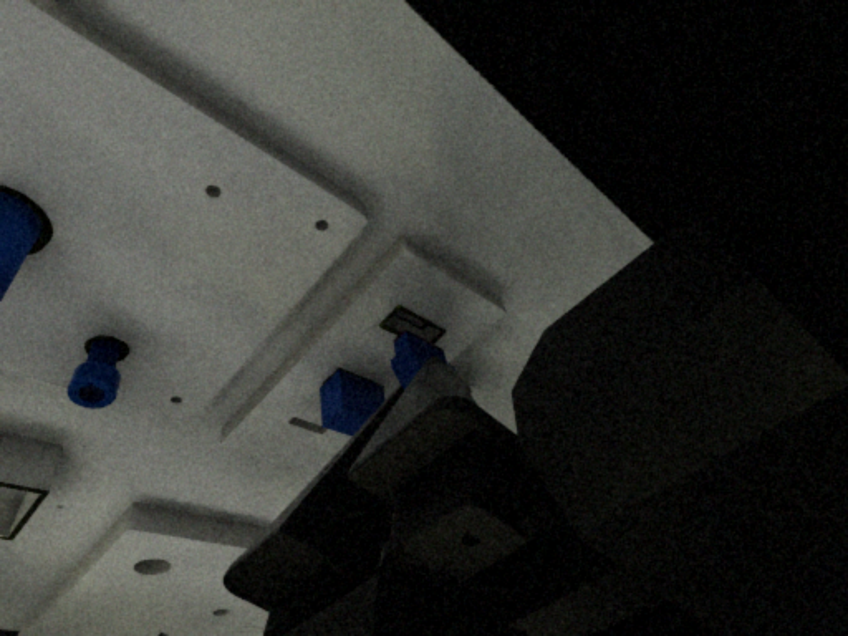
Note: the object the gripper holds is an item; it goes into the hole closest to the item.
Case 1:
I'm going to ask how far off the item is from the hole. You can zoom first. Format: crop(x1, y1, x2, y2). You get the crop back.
crop(350, 260, 520, 430)
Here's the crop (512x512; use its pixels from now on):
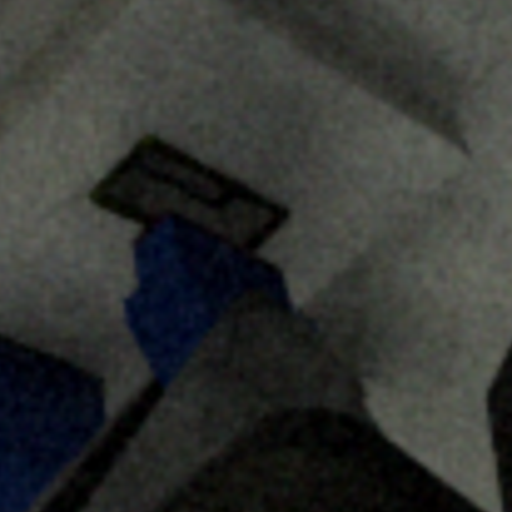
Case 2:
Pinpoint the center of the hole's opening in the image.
(192, 205)
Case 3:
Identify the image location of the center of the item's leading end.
(207, 255)
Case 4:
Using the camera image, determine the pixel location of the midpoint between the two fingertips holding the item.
(238, 340)
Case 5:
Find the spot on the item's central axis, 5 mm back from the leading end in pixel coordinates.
(215, 286)
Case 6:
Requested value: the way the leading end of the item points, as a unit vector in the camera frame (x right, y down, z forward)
[-0.18, -0.68, 0.71]
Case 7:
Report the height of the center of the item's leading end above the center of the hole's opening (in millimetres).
6.1 mm
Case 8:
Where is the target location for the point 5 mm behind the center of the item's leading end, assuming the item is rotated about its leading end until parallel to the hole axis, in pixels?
(215, 286)
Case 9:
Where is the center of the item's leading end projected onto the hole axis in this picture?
(201, 241)
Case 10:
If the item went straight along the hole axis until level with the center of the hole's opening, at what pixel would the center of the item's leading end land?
(198, 219)
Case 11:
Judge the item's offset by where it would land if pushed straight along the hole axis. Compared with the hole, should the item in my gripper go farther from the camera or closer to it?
It should go closer to the camera.
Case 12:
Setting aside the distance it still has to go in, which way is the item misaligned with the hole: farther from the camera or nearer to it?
Farther
